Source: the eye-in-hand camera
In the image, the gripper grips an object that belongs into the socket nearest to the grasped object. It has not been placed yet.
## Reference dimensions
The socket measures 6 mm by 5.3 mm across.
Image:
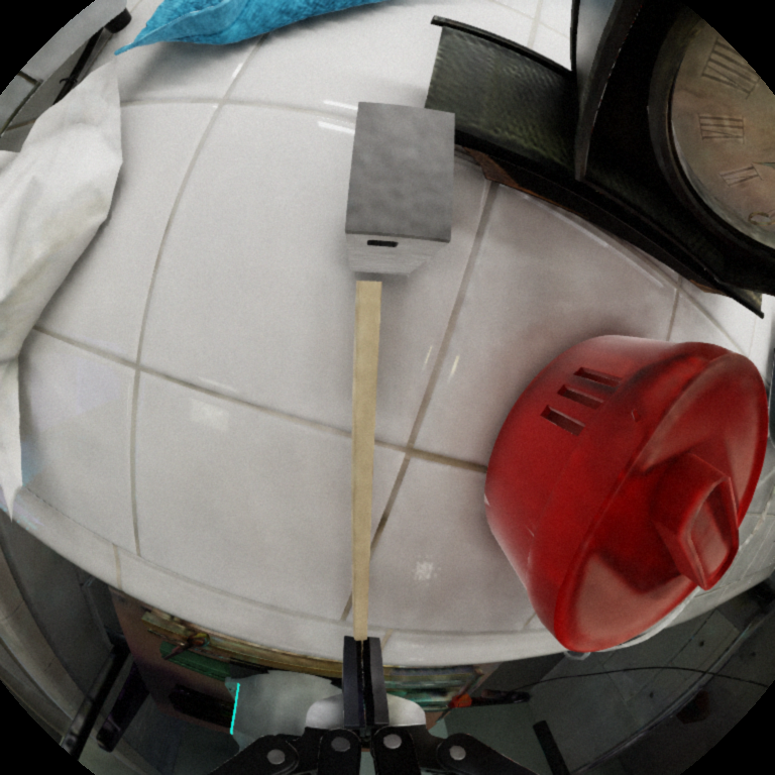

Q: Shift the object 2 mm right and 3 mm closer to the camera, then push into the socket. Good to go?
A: Not yet. That move goes the wrong way. Swing the object's back end 7° closer to the camera, pivoting on its leading end. Roll it 10° counterclockwise, as seen from its back end. Move the object 2 mm right and 3 mm farther from the camera. Then push it straight in.
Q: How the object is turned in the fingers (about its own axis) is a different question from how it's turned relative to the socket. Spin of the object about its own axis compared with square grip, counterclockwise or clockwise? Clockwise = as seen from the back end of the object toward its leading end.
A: Clockwise
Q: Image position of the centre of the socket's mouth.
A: (382, 243)
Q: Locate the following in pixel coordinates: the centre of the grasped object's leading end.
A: (369, 281)
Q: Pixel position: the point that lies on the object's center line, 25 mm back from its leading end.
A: (363, 405)
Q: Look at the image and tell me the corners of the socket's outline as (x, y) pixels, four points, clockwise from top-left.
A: (367, 239), (399, 242), (396, 247), (366, 245)
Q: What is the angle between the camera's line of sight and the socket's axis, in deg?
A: 78
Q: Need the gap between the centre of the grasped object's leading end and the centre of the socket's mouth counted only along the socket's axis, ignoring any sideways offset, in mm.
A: 8
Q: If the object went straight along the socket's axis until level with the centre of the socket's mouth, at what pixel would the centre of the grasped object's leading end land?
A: (372, 240)
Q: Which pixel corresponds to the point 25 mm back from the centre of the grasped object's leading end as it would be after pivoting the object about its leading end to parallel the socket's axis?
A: (361, 410)
